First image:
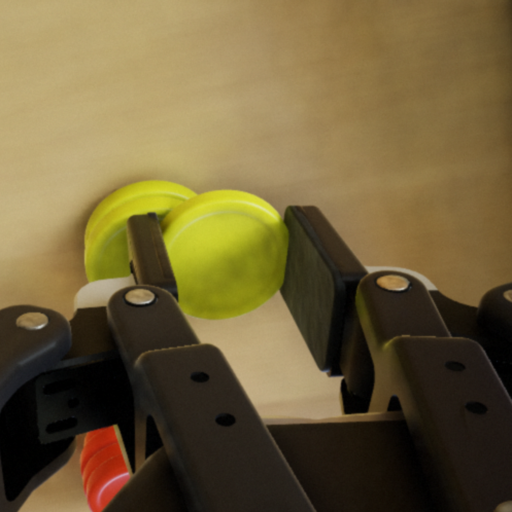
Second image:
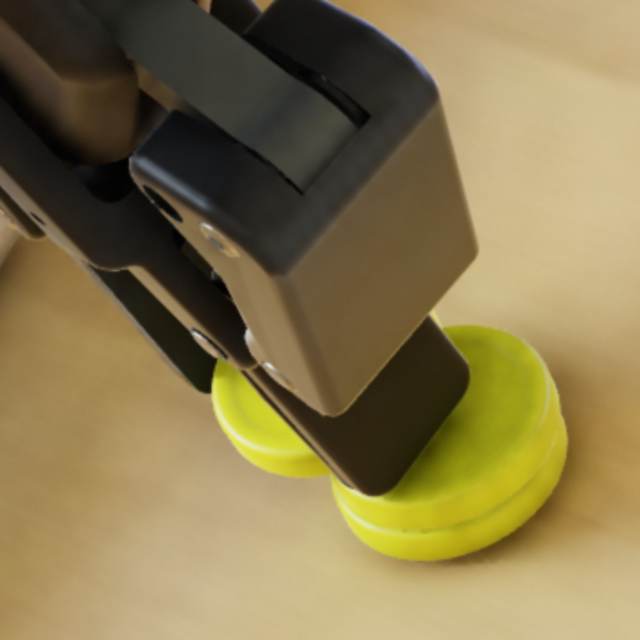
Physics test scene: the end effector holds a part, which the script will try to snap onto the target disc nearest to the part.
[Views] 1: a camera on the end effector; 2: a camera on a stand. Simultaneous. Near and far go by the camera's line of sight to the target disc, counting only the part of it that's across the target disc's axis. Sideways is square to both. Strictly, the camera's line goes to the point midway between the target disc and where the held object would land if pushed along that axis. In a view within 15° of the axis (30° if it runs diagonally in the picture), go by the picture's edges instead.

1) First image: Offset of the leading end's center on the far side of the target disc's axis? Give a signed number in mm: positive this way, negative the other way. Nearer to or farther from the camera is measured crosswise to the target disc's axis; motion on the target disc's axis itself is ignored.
-0.3
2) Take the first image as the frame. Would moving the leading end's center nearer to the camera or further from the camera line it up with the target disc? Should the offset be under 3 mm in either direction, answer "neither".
neither
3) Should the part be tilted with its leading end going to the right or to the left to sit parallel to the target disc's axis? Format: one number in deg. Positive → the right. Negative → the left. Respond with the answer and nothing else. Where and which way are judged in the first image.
-0.4
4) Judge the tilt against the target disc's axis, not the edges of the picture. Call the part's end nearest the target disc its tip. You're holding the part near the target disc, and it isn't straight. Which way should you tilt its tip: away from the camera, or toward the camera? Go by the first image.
toward
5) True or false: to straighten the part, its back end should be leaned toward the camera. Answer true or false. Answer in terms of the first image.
false
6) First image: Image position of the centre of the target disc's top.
(153, 265)
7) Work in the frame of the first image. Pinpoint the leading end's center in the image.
(218, 251)
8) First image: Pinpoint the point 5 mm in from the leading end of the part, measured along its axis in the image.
(221, 262)
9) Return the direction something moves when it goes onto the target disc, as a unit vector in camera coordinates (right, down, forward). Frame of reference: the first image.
[-0.06, -0.63, 0.78]
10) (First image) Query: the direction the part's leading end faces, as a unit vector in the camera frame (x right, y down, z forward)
[-0.02, -0.55, 0.84]
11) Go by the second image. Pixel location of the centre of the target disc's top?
(433, 411)
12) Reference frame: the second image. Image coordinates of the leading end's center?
(336, 381)
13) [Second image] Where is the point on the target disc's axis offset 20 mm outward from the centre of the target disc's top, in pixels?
(383, 308)
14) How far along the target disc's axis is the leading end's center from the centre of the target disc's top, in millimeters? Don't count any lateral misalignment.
1.8 mm
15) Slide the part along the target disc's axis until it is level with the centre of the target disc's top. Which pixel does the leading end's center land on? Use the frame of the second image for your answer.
(341, 390)
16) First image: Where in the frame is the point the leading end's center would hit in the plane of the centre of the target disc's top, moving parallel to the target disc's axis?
(216, 246)
